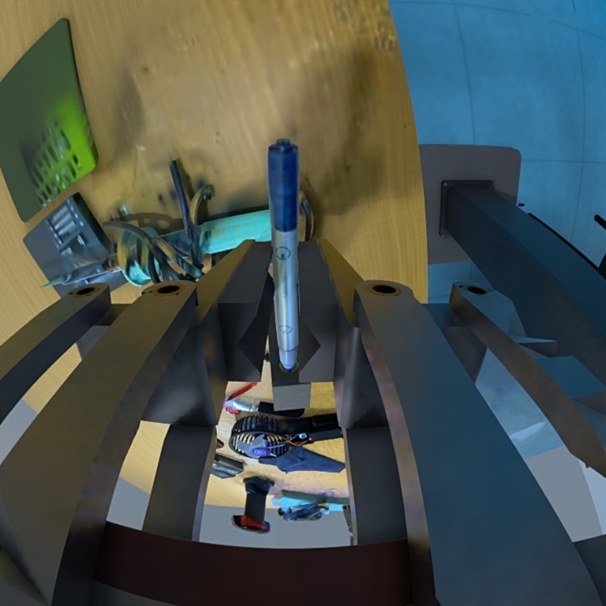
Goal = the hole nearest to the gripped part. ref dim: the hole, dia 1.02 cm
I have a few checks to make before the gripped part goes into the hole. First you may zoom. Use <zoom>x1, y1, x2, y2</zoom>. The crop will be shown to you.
<zoom>250, 310, 350, 410</zoom>
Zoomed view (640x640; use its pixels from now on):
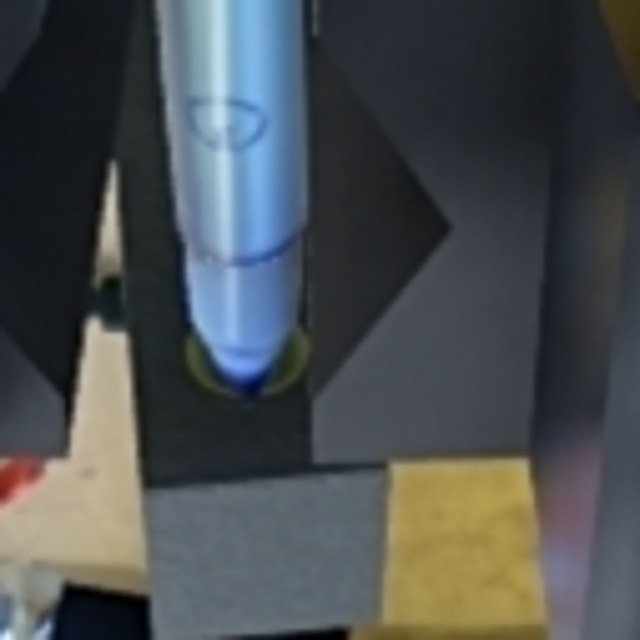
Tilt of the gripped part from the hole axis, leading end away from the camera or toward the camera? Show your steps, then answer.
If it were straight, the gripped part would be seen about 39° from end-on
It's seen about 31° from end-on
Its rear end leans 39 - 31 = 8° toward the camera, so its leading end points away from the camera
=> away
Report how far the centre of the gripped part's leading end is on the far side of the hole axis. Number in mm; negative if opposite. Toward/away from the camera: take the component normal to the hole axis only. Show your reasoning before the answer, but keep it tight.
Leading end at (249, 403), hole at (247, 349)
Gap along the axis ≈ 0.1 mm
Pushed straight in, it lands at (249, 404)
Its miss has a component of 55.3 px toward the camera
Scale that way ≈ 8.43 px/mm
Offset = 55.3 / 8.43 = 6.6 mm
=> -6.6
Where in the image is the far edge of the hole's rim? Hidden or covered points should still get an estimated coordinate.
(246, 308)
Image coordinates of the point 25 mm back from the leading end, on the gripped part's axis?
(243, 239)
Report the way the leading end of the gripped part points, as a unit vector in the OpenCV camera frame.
[-0.02, 0.70, 0.71]
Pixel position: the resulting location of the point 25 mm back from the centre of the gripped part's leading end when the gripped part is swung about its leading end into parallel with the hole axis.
(245, 208)
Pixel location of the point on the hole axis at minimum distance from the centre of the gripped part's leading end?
(247, 348)
